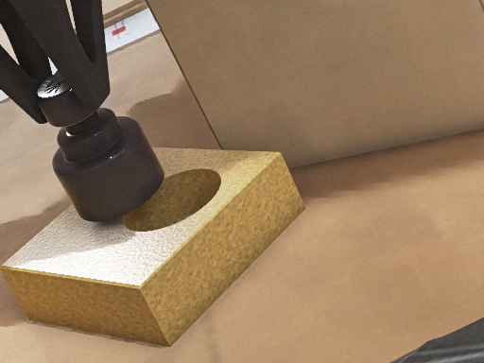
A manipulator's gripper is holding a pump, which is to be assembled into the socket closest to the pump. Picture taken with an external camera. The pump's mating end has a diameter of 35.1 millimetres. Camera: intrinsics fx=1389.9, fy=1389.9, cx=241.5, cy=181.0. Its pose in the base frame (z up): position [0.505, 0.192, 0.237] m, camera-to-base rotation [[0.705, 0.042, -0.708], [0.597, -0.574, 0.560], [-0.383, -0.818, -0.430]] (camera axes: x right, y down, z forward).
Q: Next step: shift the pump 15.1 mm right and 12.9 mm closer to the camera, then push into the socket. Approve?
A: No. Swing the pump's tail end 4° farther from the camera, pivoting on its leading end. Then make that move, and slide it straight in.

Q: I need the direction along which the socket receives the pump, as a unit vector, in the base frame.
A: [0.00, 0.00, -1.00]

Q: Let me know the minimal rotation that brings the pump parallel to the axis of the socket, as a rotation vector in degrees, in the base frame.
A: [-3, -3, 0]

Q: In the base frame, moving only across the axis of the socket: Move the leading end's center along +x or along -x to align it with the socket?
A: +x

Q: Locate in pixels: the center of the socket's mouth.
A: [171, 199]

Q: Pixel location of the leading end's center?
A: [120, 191]

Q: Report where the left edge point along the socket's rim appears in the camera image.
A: [123, 223]

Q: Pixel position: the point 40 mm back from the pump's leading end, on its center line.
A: [72, 103]

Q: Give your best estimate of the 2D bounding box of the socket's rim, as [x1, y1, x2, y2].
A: [122, 168, 221, 231]

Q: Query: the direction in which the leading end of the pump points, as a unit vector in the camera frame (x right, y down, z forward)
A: [0.38, 0.78, 0.49]

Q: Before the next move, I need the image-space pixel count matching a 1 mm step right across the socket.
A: 2.8

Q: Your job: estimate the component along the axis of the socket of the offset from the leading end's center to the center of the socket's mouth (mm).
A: 6.4 mm

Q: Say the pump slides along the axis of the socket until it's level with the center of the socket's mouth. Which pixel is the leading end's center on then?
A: [127, 205]
